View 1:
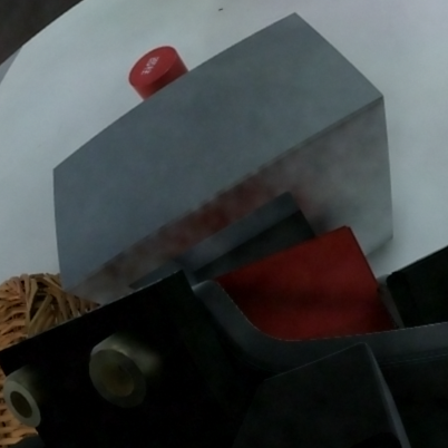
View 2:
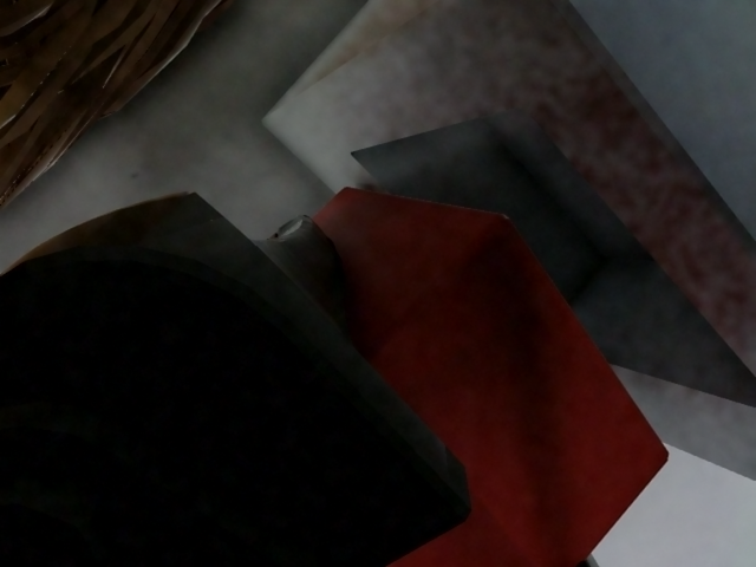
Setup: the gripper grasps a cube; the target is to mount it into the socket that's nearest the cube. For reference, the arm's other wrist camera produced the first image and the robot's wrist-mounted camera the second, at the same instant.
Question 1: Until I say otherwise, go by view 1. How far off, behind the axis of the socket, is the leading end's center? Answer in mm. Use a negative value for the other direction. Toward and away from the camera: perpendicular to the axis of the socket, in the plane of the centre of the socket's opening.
13.9

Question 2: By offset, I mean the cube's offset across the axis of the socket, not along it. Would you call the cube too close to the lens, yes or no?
No

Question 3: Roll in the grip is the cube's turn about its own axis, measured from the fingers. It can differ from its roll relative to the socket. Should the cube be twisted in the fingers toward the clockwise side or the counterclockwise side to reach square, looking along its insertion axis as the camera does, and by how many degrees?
the counterclockwise side, 7 degrees

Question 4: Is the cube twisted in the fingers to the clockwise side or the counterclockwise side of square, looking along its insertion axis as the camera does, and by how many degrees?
the clockwise side, 7 degrees

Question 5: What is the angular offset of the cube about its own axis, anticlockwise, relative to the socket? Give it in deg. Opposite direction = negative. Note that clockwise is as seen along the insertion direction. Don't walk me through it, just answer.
-7

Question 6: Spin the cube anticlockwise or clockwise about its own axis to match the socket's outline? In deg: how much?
anticlockwise, 7°

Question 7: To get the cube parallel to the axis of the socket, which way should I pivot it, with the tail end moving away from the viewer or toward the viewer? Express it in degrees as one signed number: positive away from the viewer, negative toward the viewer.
-2

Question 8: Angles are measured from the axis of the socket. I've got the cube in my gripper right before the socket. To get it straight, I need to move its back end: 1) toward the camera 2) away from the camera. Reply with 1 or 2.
1

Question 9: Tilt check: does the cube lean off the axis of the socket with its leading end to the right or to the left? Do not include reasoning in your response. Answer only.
right

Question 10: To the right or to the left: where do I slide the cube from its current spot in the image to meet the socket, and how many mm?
To the left, 10.6 mm
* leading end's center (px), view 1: (281, 280)
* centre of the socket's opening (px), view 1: (240, 268)
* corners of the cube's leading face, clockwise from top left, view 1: (187, 287), (348, 222), (348, 273), (235, 318)
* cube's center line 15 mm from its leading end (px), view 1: (297, 320)
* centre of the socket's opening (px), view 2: (534, 264)
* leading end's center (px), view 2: (494, 306)
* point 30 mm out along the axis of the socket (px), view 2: (401, 437)
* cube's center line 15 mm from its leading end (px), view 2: (431, 372)
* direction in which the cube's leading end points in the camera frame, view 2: [0.69, -0.70, 0.18]
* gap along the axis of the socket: 4.0 mm
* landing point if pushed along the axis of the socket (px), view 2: (508, 287)
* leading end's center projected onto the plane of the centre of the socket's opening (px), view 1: (276, 270)
